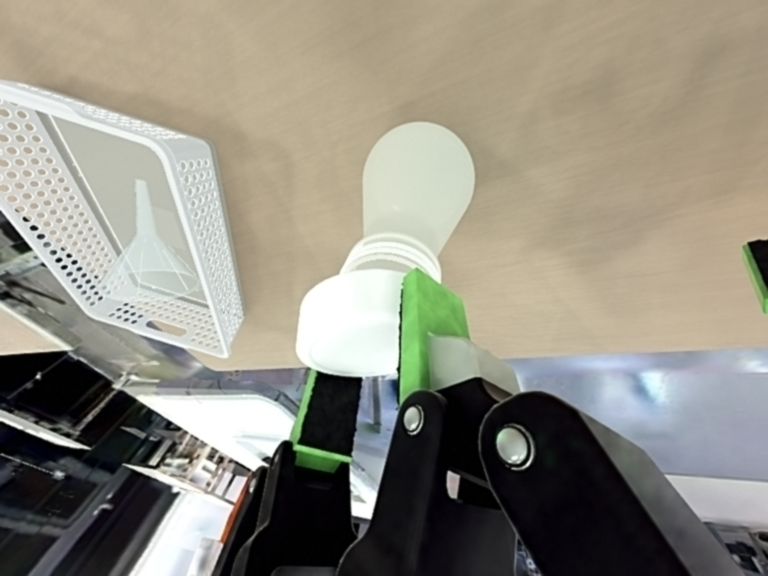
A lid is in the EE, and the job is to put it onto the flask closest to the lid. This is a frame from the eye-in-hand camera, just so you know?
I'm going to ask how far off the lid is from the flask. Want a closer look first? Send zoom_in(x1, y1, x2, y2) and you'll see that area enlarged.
zoom_in(260, 220, 460, 420)
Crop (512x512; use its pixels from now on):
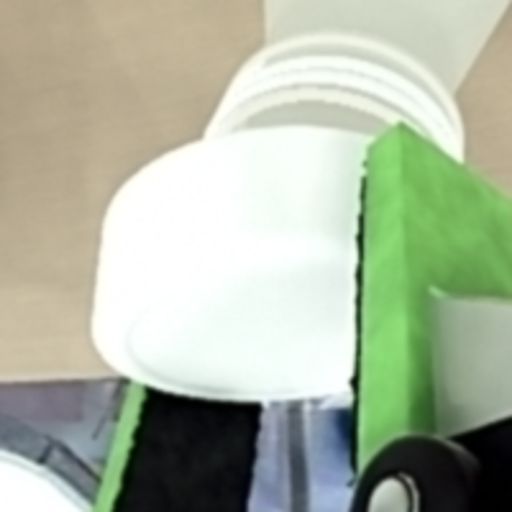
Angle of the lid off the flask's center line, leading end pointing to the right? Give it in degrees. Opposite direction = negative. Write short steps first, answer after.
Leading end at (282, 233)
10 mm back along its center line: (286, 289)
If it were straight, that would be at (267, 280)
The difference has a component of 21.0 px to the right
At about 6.66 px/mm, that's 21.0 / 6.66 = 3.2 mm
Its rear end leans asin(3.2 / 10) = 19° that way, so its leading end points to the left
Answer: -19
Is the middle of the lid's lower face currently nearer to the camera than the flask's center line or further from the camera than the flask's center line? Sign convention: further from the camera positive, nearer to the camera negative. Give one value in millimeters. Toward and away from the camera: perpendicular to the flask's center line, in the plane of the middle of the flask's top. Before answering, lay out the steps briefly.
Leading end at (282, 233), flask at (322, 197)
Gap along the axis ≈ 13.4 mm
Pushed straight on, it lands at (299, 180)
Its miss has a component of 9.6 px nearer to the camera
Scale that way ≈ 4.17 px/mm
Offset = 9.6 / 4.17 = 2.3 mm
Answer: -2.3
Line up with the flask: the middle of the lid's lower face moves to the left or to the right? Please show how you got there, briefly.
Leading end at (282, 233), flask at (322, 197)
Gap along the axis ≈ 13.4 mm
Pushed straight on, it lands at (299, 180)
Its miss has a component of 26.8 px to the left
Scale that way ≈ 5.64 px/mm
Offset = 26.8 / 5.64 = 4.8 mm
Answer: right
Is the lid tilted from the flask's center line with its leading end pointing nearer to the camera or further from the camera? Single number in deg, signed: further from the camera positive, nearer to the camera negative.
-11
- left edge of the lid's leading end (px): (105, 230)
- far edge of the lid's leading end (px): (254, 307)
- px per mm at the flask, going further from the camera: 4.1
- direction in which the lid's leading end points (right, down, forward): [-0.09, -0.80, 0.59]
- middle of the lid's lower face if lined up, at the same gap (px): (307, 251)
